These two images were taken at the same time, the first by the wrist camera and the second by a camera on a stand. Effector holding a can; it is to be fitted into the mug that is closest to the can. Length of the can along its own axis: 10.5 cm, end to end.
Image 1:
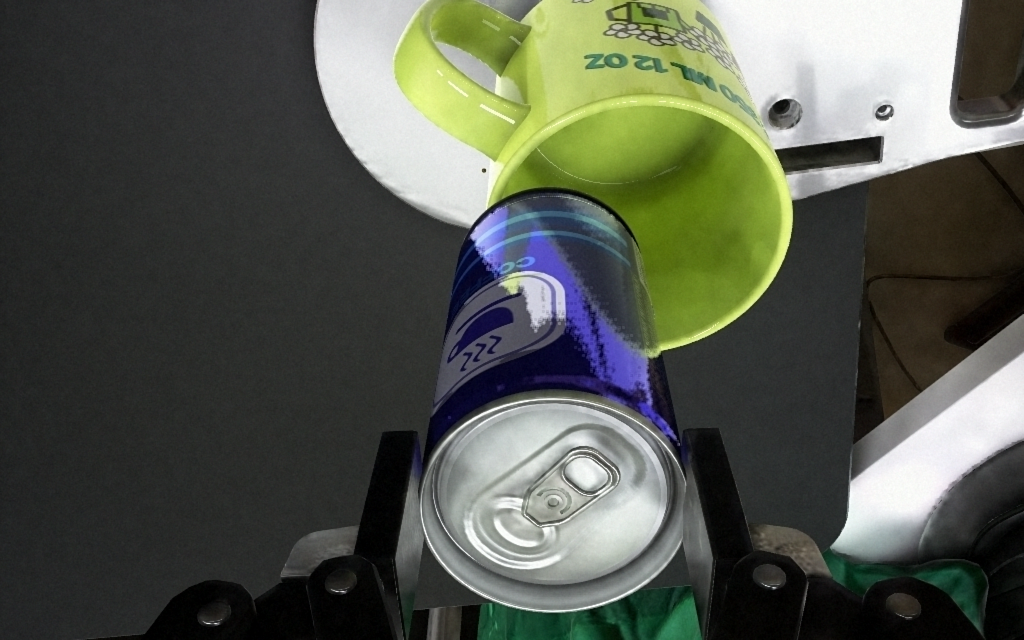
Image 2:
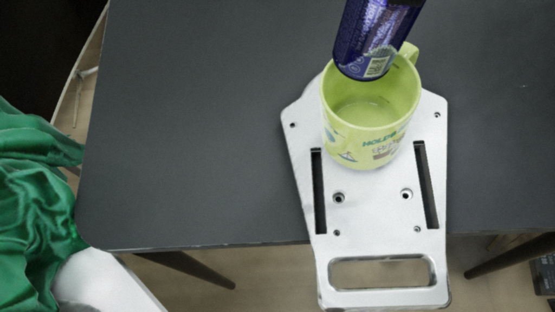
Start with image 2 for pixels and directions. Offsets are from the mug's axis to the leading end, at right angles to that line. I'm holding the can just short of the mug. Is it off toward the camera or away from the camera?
It's off away from the camera.
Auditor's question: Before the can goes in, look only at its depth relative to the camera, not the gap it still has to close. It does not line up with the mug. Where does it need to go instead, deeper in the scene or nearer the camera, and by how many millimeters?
Nearer the camera, 24 mm
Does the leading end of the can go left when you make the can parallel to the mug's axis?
no
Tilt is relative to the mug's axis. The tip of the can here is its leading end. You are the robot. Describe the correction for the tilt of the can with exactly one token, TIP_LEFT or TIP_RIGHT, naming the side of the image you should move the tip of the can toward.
TIP_RIGHT
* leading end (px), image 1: [549, 273]
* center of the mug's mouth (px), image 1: [637, 237]
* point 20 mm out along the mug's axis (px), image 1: [644, 279]
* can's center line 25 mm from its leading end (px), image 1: [550, 315]
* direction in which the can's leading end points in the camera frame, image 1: [0.03, -0.47, 0.88]
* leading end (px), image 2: [361, 56]
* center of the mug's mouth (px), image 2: [369, 85]
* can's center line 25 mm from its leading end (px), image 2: [369, 38]
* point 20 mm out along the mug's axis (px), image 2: [371, 71]
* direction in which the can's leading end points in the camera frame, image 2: [-0.05, 0.38, 0.92]
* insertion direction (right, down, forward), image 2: [0.12, 0.39, 0.92]
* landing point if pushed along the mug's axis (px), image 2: [361, 60]
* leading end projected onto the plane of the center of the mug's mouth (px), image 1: [549, 260]
